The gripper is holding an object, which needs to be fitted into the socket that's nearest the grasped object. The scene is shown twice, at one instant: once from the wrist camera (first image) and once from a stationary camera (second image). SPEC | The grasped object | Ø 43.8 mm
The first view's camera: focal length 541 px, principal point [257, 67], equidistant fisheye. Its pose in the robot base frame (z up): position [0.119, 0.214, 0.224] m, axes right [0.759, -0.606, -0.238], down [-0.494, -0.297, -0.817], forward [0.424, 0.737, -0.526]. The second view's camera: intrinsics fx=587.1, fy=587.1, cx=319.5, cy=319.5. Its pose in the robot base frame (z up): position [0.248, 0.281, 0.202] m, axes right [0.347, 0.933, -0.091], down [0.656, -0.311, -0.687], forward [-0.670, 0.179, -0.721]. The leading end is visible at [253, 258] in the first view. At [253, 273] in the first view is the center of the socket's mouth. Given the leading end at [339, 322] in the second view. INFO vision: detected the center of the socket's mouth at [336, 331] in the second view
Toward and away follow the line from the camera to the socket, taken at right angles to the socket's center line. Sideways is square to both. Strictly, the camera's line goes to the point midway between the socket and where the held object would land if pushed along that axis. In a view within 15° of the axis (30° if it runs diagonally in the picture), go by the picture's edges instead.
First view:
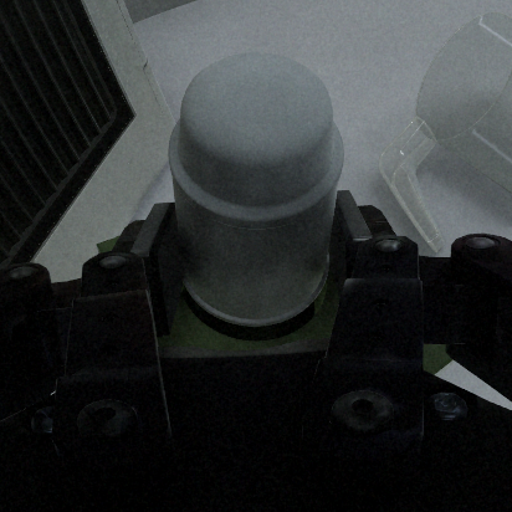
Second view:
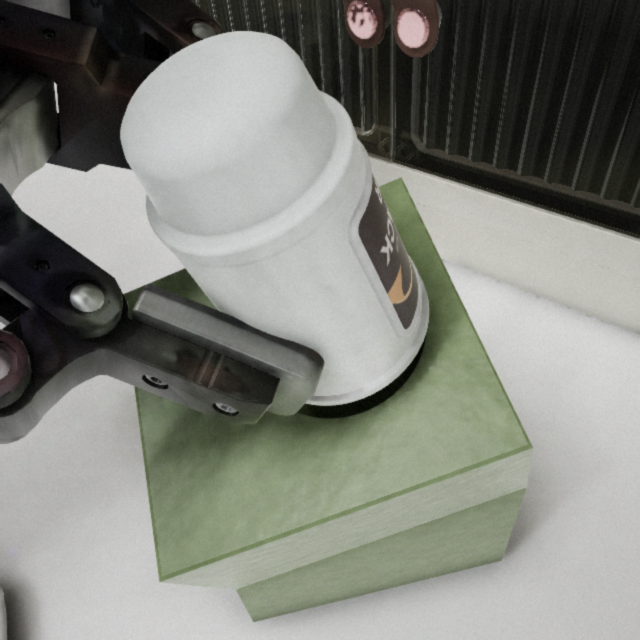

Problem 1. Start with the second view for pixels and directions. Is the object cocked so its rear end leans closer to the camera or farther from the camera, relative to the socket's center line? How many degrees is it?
6° farther
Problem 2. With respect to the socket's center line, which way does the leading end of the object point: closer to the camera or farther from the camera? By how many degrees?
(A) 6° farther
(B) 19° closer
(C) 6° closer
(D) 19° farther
C
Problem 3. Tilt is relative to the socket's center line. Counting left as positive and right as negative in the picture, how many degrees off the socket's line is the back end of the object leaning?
2°
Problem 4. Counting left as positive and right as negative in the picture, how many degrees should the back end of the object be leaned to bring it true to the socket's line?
-2°
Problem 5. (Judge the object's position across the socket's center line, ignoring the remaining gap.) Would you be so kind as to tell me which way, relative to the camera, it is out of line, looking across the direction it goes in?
Toward the camera
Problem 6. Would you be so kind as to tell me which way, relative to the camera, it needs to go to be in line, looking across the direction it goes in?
Away from the camera
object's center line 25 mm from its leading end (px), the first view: [255, 215]
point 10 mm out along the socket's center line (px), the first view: [256, 256]
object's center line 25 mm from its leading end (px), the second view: [301, 262]
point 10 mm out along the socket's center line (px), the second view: [325, 313]
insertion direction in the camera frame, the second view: [0.27, 0.43, 0.86]
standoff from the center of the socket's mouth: 5.0 mm
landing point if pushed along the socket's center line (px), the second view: [344, 331]
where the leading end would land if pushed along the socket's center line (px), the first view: [252, 267]
